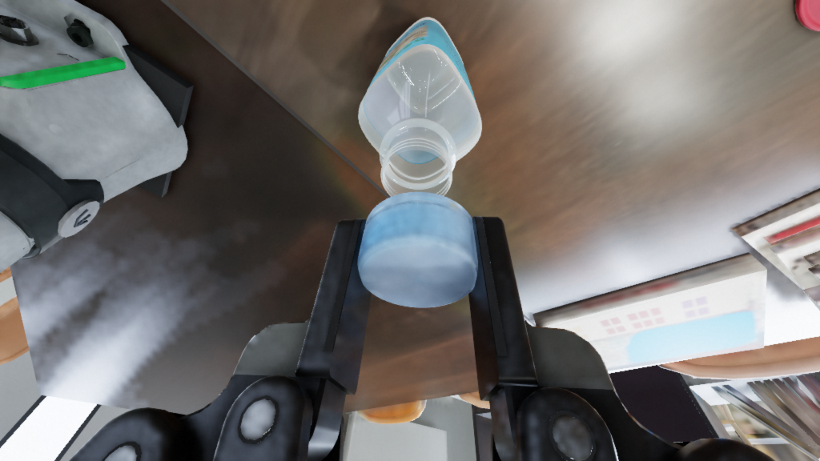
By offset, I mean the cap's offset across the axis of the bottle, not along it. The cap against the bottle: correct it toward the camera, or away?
away

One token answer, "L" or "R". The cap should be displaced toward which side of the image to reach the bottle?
L

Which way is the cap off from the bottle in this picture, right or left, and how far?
Right, 2.1 mm

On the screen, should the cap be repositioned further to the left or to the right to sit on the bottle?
It should be repositioned further to the left.
